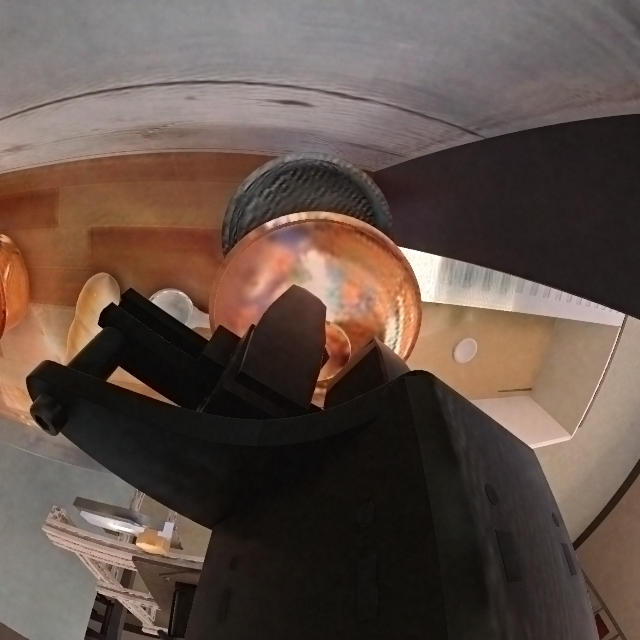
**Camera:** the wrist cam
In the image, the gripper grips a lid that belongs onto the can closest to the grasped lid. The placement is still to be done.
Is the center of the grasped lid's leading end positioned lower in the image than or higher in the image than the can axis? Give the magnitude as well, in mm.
lower, 31.1 mm
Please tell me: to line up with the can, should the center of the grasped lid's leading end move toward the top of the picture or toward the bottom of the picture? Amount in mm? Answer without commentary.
up, 31.1 mm
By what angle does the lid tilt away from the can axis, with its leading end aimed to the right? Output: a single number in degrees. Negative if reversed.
5
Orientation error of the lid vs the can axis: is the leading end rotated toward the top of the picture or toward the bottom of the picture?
up
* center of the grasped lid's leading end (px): (315,322)
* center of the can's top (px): (309,239)
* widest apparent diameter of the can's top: 174 px
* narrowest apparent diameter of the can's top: 170 px
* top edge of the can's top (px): (309,150)
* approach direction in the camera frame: [-0.11, -0.35, 0.93]
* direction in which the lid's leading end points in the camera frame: [-0.03, -0.40, 0.91]
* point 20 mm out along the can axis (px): (314,246)
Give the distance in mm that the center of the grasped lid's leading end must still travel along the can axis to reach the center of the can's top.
Hard to tell from nearly end-on: about 3 to 16 mm. A side view would settle it.
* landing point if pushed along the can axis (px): (314,317)
